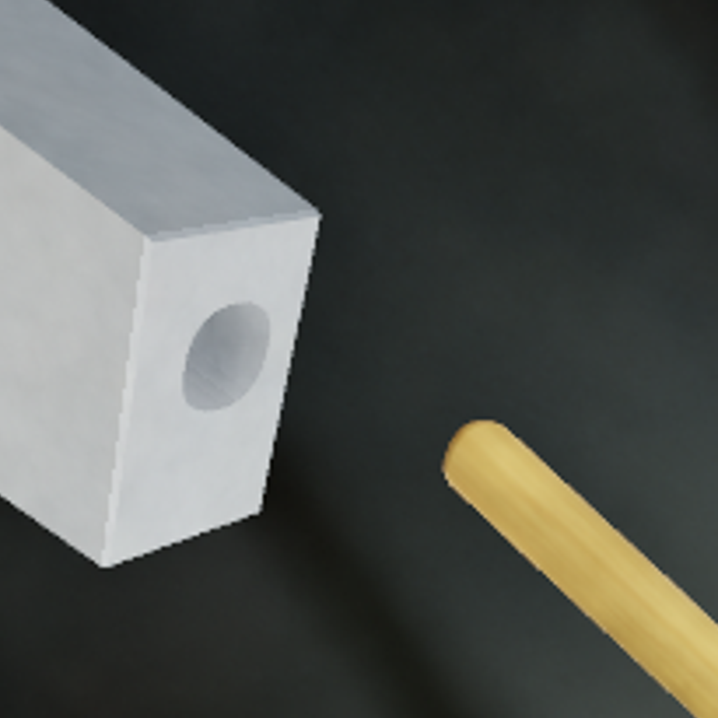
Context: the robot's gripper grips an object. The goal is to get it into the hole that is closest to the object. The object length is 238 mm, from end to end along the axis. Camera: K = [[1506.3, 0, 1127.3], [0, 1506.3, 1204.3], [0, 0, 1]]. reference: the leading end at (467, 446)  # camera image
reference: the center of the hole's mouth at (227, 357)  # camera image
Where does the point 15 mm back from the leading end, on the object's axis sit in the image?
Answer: (591, 562)
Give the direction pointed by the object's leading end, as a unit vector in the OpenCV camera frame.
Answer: [-0.73, -0.68, -0.06]
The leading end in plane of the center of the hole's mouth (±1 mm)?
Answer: No
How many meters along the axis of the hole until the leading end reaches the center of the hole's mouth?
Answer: 0.0218 m
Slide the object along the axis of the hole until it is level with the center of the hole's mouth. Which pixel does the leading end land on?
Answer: (250, 281)
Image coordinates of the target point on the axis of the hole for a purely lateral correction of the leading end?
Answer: (439, 516)
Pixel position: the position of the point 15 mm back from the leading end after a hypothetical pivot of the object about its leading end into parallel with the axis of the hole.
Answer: (609, 554)
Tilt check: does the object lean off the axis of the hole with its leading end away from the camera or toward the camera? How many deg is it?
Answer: 8° away
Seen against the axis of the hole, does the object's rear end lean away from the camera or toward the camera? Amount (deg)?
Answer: 8° toward
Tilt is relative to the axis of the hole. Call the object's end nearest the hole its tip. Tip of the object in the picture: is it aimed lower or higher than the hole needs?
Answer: higher
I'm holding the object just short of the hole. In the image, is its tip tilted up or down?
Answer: Up
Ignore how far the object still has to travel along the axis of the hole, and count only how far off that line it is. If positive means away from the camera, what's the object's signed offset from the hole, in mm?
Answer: -2.9 mm
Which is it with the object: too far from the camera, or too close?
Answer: Too close to the camera, 2.9 mm.
